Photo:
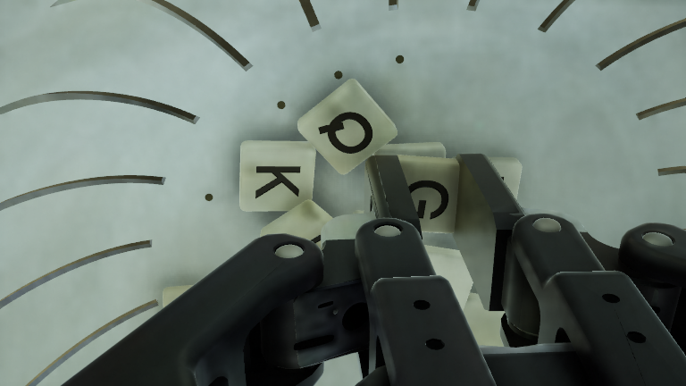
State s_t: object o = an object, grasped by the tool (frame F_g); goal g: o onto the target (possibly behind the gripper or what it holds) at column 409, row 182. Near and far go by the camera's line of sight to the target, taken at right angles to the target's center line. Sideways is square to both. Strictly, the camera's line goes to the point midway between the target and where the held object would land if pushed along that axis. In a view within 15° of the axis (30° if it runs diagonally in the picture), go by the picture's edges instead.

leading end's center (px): (422,190)
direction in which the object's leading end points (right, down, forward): [-0.07, -0.44, 0.90]
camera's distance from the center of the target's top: 18.7 cm
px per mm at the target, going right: 3.8
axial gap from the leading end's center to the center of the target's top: 10.5 mm
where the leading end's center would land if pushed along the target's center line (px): (414,173)
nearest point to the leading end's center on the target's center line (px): (417,200)
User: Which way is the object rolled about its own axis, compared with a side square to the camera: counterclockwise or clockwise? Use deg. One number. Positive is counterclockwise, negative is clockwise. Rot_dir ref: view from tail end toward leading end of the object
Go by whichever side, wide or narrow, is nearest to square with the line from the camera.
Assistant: -28.3
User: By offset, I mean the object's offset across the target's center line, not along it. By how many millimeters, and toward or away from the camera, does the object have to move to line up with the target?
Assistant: 1.8 mm away from the camera.
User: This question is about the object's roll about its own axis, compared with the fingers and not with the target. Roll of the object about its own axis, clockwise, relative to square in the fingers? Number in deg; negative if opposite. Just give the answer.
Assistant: 5.3
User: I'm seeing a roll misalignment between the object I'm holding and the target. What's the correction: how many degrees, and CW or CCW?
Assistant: 6.8° CCW
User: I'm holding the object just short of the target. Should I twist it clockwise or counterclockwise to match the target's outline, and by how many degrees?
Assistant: Counterclockwise, 6.8 degrees.
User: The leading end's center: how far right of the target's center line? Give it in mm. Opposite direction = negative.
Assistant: 2.1
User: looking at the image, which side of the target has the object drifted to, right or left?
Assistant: right
